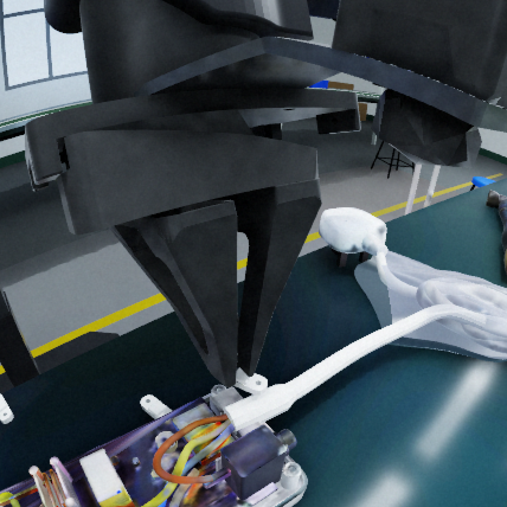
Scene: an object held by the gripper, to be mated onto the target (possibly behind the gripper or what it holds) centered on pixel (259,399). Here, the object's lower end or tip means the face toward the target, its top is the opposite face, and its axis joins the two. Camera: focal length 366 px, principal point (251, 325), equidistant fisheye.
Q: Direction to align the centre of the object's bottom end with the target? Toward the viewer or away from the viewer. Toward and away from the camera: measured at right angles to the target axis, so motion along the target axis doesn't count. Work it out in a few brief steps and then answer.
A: Lower end at (242, 381), target at (259, 399)
Gap along the axis ≈ 1.6 mm
Pushed straight on, it lands at (242, 383)
Its miss has a component of 14.8 px away from the viewer
Scale that way ≈ 1.89 px/mm
Offset = 14.8 / 1.89 = 7.8 mm
So: Toward
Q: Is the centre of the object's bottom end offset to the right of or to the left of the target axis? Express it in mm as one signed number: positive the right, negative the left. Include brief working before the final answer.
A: Lower end at (242, 381), target at (259, 399)
Gap along the axis ≈ 1.6 mm
Pushed straight on, it lands at (242, 383)
Its miss has a component of 17.5 px to the left
Scale that way ≈ 2.48 px/mm
Offset = 17.5 / 2.48 = 7.1 mm
So: -7.1
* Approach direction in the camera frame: [-0.03, 0.77, 0.64]
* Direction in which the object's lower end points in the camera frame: [-0.04, 0.75, 0.66]
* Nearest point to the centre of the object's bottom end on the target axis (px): (259, 396)
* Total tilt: 2 deg
